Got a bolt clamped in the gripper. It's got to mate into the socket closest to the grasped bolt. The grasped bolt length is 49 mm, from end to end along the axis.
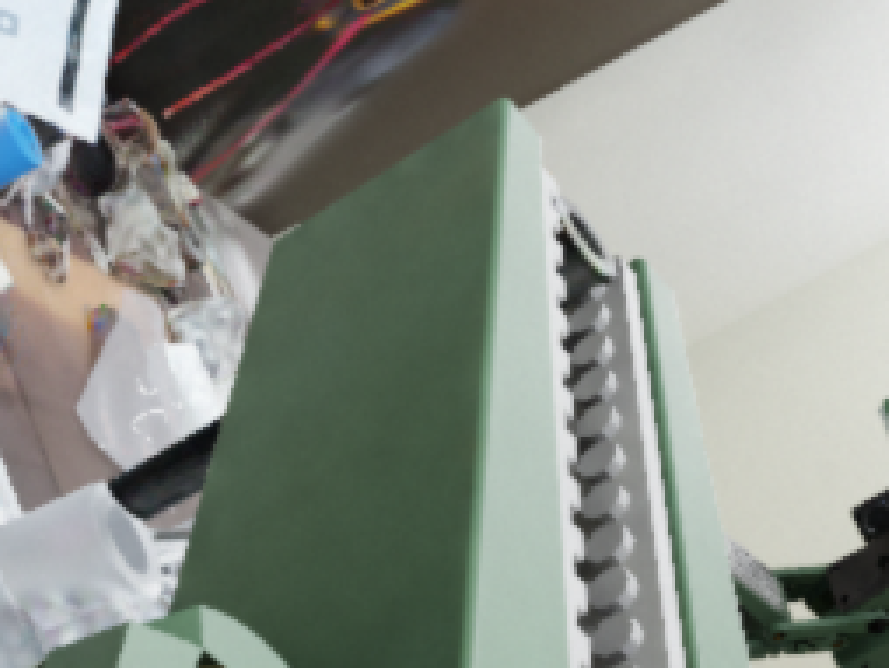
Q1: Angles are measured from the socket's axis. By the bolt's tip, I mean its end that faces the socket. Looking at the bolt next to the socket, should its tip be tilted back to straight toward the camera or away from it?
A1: Its tip should be tilted back toward the camera.
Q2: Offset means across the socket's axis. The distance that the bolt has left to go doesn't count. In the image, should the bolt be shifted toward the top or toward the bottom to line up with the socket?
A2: Toward the bottom
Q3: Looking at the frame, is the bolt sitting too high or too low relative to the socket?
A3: Too high
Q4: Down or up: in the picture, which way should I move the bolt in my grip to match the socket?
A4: down
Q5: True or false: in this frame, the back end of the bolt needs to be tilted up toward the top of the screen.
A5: False
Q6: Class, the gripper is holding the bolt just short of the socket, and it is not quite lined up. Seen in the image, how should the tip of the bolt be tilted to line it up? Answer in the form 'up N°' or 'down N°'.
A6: up 3°
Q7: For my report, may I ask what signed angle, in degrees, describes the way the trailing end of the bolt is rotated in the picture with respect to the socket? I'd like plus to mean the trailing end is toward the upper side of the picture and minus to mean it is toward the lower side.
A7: +3°
